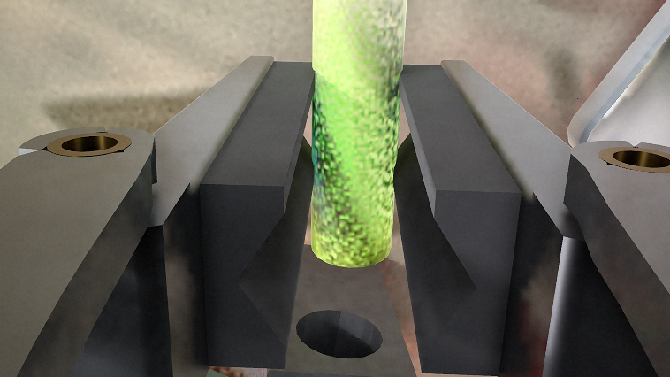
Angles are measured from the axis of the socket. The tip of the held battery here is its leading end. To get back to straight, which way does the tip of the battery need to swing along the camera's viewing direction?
Toward the camera
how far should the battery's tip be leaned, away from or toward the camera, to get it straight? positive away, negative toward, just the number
-5°
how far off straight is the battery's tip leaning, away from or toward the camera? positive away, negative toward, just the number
+5°
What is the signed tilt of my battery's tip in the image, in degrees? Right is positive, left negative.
7°
